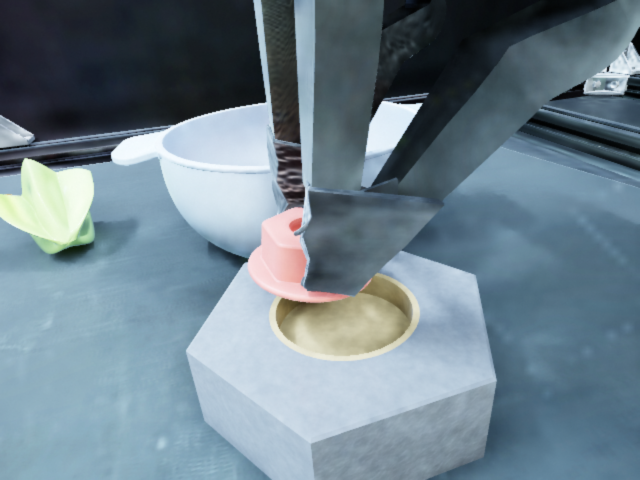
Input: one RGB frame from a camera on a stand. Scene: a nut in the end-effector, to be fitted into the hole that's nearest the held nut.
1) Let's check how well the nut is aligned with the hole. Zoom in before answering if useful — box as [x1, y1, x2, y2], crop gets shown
[200, 150, 510, 460]
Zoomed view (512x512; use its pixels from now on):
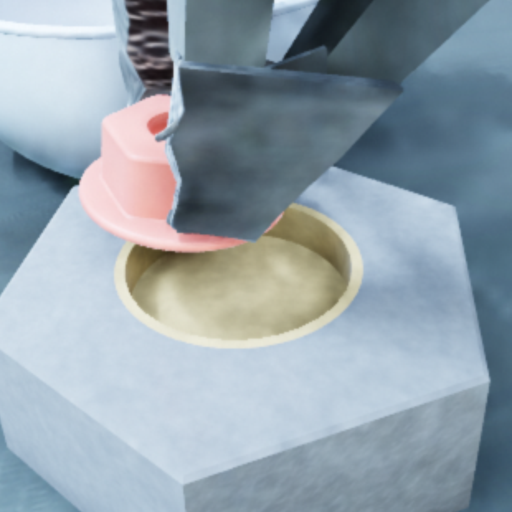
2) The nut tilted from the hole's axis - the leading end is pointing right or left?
left
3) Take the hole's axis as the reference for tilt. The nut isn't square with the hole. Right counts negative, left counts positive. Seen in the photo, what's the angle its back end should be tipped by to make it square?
7°
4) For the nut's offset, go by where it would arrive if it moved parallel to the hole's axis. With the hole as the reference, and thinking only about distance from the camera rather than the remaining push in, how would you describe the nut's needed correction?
Closer to the camera
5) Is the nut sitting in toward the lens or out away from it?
out
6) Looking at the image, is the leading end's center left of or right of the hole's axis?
left
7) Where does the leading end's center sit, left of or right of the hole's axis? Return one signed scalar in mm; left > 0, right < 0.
8.4
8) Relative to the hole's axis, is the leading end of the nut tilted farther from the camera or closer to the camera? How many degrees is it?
closer, 1°
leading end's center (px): (182, 194)
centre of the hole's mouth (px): (237, 260)
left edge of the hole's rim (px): (124, 268)
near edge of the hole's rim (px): (246, 339)
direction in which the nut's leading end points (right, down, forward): [-0.06, 0.89, 0.45]
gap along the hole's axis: 10.9 mm
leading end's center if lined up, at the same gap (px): (234, 206)
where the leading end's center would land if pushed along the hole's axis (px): (187, 247)
